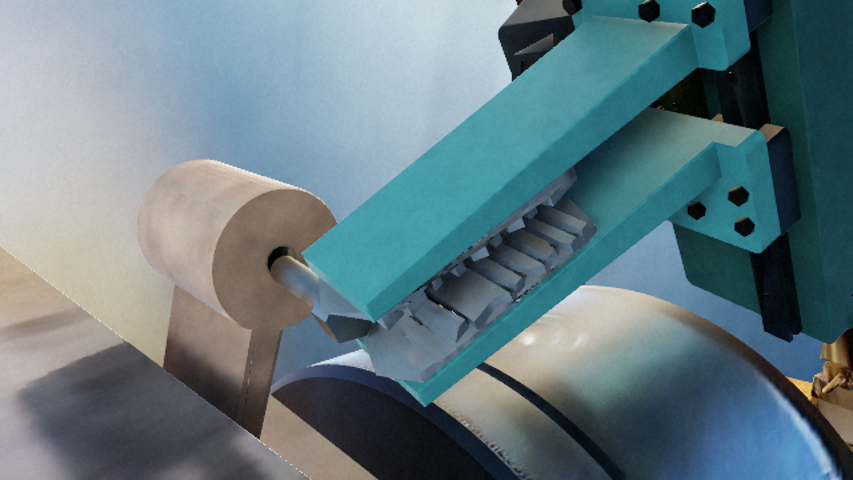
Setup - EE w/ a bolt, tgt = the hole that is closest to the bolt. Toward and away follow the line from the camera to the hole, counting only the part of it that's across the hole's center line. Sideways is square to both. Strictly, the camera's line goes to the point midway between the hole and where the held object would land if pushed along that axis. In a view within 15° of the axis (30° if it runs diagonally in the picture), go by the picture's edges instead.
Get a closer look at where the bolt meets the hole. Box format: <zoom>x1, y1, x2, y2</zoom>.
<zoom>210, 180, 360, 330</zoom>
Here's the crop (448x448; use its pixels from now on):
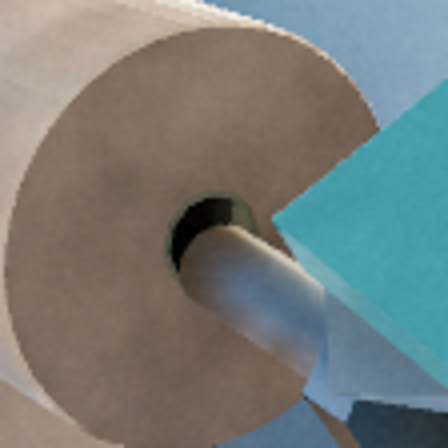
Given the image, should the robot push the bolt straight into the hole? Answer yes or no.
No. Tilt the bolt's rear end 4 degrees up in the image and 2 degrees away from the camera, pivoting on its leading end. Move the bolt 1.3 mm up in the image and 2.4 mm away from the camera. Then guide it straight in.
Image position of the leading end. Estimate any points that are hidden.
(219,266)
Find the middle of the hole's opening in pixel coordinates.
(211,241)
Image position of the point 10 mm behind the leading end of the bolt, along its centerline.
(289,311)
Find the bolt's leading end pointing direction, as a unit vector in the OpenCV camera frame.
[-0.60, -0.27, 0.75]
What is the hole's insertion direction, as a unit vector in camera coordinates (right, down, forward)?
[-0.65, -0.23, 0.72]
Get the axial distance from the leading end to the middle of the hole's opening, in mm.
5.8 mm
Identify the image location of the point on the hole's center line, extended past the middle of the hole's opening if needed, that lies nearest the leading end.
(254,261)
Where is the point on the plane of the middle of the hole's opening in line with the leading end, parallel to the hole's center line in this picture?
(176,245)
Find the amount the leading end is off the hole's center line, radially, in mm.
2.8 mm
